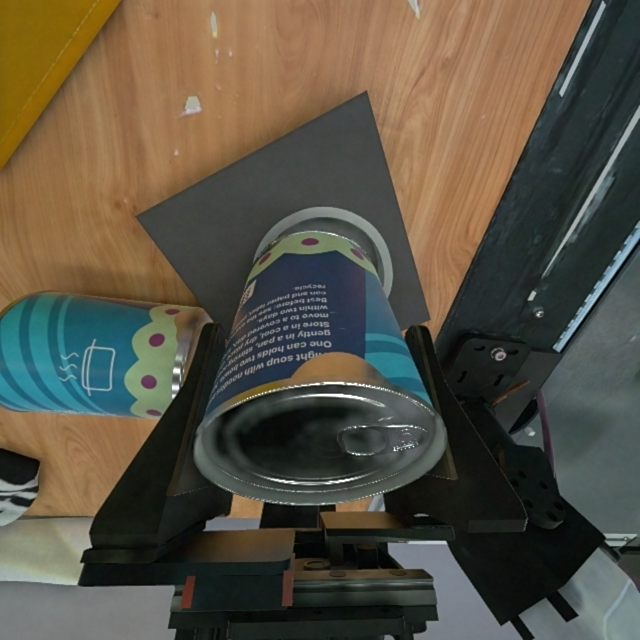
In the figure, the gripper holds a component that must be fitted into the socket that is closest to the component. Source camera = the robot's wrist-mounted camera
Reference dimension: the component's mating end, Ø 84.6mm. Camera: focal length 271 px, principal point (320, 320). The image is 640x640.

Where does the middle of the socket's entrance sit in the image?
(323, 282)

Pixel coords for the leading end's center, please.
(313, 289)

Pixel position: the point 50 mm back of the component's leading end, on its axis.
(316, 341)

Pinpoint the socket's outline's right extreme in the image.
(384, 274)

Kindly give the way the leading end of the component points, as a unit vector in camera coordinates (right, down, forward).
[-0.05, -0.63, 0.78]

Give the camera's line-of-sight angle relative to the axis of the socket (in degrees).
21 degrees

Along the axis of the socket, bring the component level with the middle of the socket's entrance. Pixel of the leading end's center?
(313, 285)

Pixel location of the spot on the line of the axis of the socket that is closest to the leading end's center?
(324, 287)

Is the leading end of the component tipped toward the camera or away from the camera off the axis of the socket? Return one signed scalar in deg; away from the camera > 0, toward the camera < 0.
-10

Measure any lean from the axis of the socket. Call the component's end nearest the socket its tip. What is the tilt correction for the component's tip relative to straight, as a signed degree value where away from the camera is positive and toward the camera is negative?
+10°

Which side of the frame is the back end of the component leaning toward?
Left

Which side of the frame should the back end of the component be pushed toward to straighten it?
Right
